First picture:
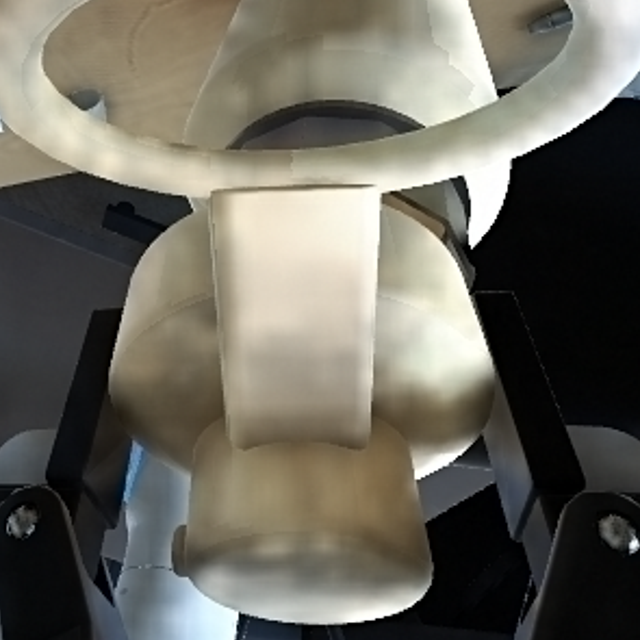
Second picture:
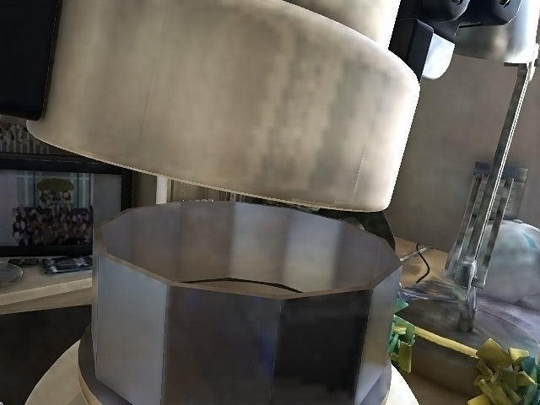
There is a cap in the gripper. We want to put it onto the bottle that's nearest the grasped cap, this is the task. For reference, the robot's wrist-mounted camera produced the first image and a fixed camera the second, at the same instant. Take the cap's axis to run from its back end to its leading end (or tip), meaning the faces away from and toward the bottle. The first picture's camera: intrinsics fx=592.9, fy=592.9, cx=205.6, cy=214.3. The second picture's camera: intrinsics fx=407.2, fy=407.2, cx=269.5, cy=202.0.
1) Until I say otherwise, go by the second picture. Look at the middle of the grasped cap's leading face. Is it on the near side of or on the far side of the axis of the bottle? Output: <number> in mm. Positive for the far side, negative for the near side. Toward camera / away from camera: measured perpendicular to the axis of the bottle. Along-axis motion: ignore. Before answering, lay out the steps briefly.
The second picture: leading end at (219, 167), bottle at (249, 233)
The first picture: leading end at (291, 315), bottle at (326, 284)
Let g be the gap along the axis, d the offset away from the second picture's camera, and s the offset to the right in the second picture
s ≈ -7.8 mm
In the second picture it looks 13.1 mm out along the axis: 0.96 g + 0.28 d + 0.01 s = 13.1
In the first picture it looks 7.3 mm out along the axis: 0.72 g - 0.63 d + 0.27 s = 7.3
Solving: g = 13.6 mm, d = 0.6 mm
Answer: 0.6

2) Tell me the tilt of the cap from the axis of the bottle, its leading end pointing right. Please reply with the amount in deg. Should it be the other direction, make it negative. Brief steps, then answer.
Leading end at (219, 167)
30 mm back along its center line: (249, 20)
If it were straight, that would be at (230, 15)
The difference has a component of 19.2 px right
At about 5.1 px/mm, that's 19.2 / 5.1 = 3.8 mm
Its back end leans asin(3.8 / 30) = 7° that way, so its leading end points left
Answer: -7

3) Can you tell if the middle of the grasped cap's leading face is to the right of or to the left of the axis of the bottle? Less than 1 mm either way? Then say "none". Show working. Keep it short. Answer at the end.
Leading end at (219, 167), bottle at (249, 233)
Gap along the axis ≈ 13.6 mm
Pushed straight on, it lands at (214, 229)
Its miss has a component of 36.0 px left
Scale that way ≈ 4.63 px/mm
Offset = 36.0 / 4.63 = 7.8 mm
Answer: Left

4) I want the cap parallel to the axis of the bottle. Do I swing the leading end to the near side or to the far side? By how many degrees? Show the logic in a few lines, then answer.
If it were straight, the cap would be seen about 82° from end-on
It's seen about 85° from end-on
Its back end leans 85 - 82 = 3° to the far side, so its leading end points to the near side
Answer: 3° to the far side
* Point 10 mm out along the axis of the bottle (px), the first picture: (323, 317)
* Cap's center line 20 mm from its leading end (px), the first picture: (294, 396)
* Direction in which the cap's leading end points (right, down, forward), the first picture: [0.08, -0.64, 0.76]
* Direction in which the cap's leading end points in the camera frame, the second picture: [-0.22, 0.96, 0.14]
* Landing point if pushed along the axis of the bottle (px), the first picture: (297, 270)

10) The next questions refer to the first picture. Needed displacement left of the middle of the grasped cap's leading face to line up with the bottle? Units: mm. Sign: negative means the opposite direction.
-7.0

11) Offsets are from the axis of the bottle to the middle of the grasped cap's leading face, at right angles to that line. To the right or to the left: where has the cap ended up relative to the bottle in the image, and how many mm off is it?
To the left, 7.0 mm
